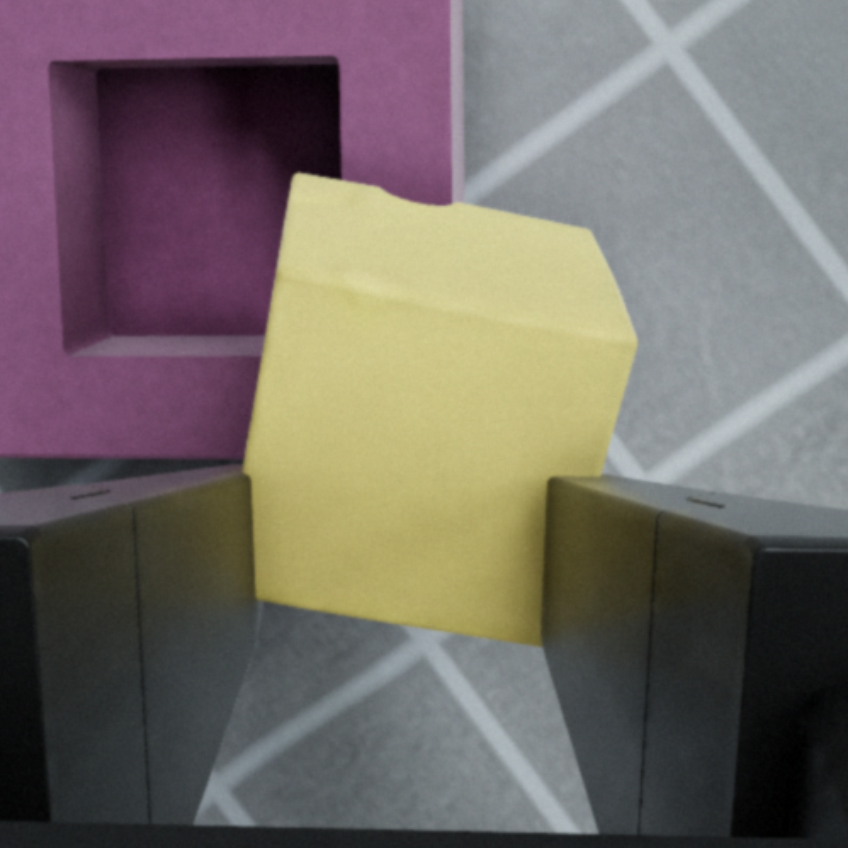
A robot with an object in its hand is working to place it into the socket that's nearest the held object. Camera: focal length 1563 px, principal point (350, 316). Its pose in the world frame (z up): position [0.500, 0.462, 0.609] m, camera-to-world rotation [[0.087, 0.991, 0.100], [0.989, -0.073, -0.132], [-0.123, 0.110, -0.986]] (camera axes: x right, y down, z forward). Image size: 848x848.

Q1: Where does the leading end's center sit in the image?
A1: (412, 337)

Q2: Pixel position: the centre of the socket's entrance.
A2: (196, 208)

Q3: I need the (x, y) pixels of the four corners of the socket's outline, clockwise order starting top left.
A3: (48, 61), (339, 54), (344, 356), (59, 356)

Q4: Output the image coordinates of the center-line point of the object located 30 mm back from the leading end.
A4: (422, 455)

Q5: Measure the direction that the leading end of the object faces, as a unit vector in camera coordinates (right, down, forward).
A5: [0.01, -0.37, 0.93]

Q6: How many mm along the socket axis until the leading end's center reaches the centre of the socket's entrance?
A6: Can't tell exactly from nearly end-on: about 2 to 22 mm. A look from the side would settle it.

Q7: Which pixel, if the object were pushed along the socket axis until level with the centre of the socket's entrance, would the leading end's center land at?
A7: (418, 328)

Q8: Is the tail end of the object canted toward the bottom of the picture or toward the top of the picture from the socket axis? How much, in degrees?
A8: Down, 16 degrees

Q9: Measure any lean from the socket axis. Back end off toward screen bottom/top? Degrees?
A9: Toward screen bottom, 16°

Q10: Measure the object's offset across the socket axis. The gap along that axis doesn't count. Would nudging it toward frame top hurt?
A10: No

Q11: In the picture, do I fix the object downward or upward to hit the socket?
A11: Fix it upward in the picture.

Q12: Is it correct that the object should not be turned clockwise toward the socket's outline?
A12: Yes

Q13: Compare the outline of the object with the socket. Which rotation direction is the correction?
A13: Counterclockwise

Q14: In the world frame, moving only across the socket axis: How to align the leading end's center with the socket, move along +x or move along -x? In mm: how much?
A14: -x, 16.9 mm

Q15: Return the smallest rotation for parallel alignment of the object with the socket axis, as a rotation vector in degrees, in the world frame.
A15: [5, -16, 0]

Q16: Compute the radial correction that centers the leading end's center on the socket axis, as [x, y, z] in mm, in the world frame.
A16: [-16.9, -26.3, 0.0]

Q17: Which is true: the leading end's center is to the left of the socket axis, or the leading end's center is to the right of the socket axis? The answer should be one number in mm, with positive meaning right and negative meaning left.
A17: 27.6

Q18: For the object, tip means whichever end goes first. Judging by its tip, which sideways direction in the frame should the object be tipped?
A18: Right

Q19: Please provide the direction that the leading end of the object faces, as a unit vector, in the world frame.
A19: [-0.28, -0.09, -0.96]

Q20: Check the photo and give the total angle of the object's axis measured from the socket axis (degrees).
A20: 17 degrees
